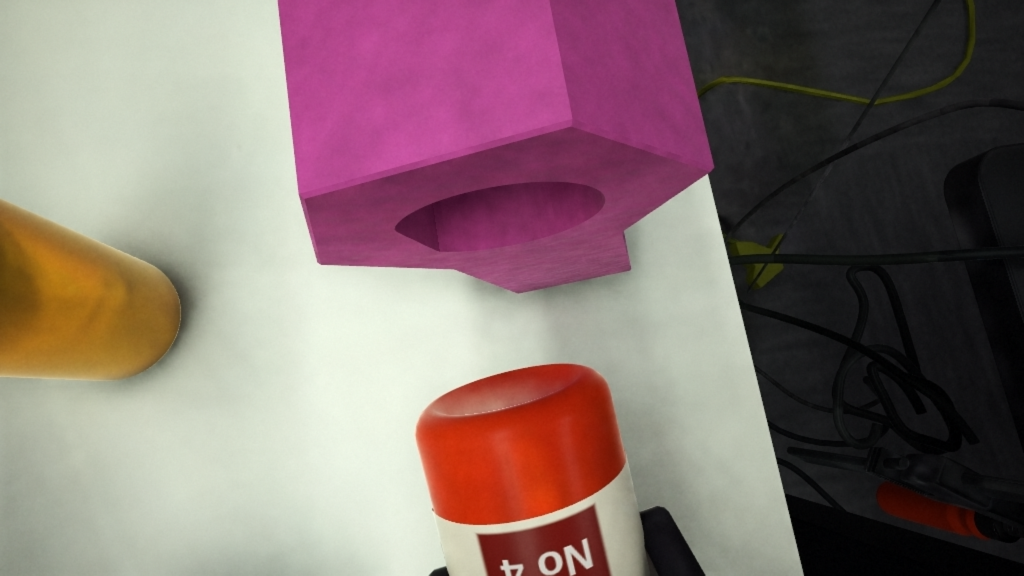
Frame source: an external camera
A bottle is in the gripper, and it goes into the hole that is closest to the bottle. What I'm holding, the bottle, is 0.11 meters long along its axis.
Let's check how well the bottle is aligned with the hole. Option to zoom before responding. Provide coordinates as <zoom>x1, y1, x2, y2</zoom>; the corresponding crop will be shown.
<zoom>190, 16, 750, 576</zoom>
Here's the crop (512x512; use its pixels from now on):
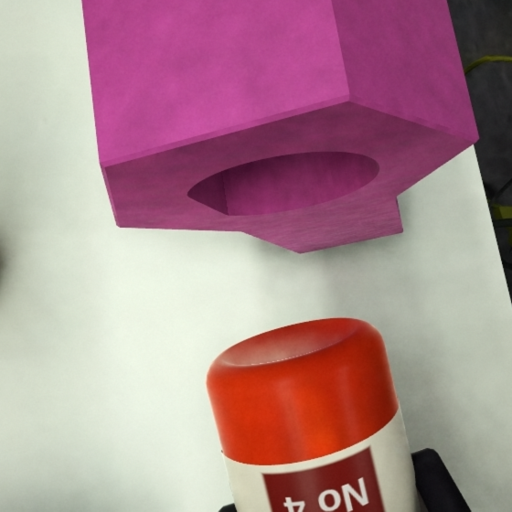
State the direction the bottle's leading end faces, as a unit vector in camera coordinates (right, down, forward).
[-0.24, -0.97, -0.06]
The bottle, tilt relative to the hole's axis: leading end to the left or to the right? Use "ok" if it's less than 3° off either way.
left
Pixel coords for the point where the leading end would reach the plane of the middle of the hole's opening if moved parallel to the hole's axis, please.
(264, 187)
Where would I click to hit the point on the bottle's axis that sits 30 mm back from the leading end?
(328, 496)
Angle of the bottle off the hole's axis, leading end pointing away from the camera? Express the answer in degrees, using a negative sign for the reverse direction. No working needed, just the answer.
-13
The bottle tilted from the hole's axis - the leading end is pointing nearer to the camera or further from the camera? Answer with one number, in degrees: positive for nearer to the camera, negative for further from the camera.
13
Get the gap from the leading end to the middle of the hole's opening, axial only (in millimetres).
28.6 mm
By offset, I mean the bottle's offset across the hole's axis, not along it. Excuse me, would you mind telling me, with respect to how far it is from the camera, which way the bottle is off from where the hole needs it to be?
Too near the camera
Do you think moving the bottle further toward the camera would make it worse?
Yes
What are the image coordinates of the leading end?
(289, 339)
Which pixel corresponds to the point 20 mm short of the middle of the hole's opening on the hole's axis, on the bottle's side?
(300, 290)
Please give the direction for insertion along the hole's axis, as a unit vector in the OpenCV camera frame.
[-0.16, -0.97, 0.17]
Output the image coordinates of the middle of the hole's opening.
(283, 188)
